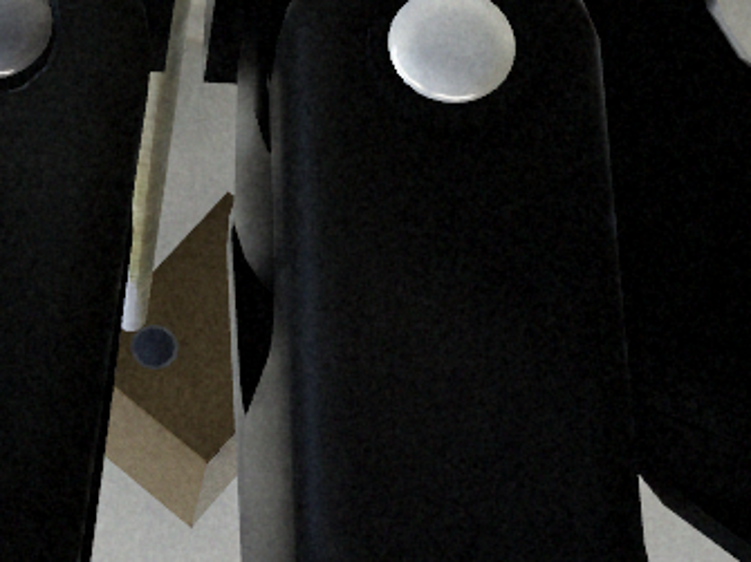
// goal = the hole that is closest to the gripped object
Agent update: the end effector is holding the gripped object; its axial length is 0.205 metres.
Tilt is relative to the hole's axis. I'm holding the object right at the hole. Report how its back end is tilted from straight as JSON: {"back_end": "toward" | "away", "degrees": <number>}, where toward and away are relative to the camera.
{"back_end": "toward", "degrees": 6}
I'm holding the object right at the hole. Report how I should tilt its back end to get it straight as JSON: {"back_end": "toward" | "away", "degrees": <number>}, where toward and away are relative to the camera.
{"back_end": "away", "degrees": 6}
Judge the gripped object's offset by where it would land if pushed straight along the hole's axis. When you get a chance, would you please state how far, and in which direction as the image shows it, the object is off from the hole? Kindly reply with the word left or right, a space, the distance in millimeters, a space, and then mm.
left 3.9 mm
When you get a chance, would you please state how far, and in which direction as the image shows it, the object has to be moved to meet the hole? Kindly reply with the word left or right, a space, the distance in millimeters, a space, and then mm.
right 3.9 mm
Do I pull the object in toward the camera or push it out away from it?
Push it out away from the camera, 3.5 mm.
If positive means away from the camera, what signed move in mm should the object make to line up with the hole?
+3.5 mm
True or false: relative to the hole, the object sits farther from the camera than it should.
False
